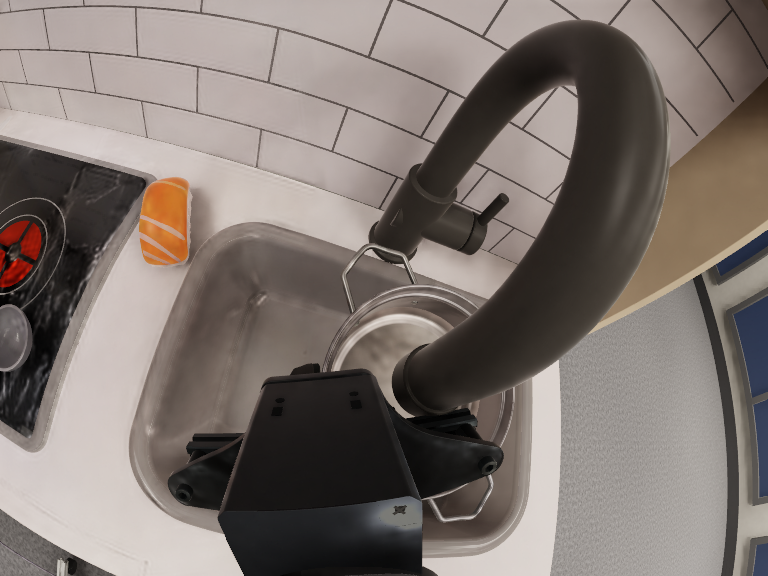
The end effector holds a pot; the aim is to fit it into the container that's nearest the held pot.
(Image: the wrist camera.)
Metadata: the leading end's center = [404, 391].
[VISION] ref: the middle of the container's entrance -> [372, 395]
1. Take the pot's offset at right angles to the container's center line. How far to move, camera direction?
10 mm toward the camera.
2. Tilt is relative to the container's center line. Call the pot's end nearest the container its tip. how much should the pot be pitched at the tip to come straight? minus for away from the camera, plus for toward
+5°
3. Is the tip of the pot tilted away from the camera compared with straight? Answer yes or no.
yes
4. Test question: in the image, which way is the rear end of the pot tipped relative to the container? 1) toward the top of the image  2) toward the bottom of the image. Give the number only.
2
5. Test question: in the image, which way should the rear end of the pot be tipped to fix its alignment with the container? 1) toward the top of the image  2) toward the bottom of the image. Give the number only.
1
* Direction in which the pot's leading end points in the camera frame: [-0.35, 0.25, 0.90]
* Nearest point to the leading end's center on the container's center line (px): [383, 390]
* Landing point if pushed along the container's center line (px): [390, 397]
